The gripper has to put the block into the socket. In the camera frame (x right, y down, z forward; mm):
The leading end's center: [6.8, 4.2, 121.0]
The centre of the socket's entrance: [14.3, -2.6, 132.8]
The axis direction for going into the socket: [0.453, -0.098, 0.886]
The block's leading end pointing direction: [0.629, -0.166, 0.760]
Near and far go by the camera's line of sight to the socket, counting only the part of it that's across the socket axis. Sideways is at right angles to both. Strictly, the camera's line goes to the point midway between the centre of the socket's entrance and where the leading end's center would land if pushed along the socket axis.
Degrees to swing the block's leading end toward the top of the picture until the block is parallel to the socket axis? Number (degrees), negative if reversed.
-1
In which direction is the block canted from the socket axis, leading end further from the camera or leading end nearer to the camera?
Nearer
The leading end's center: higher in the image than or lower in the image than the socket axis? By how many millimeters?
5 mm lower
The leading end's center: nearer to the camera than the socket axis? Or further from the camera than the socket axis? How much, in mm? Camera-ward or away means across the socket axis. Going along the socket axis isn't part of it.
3 mm further
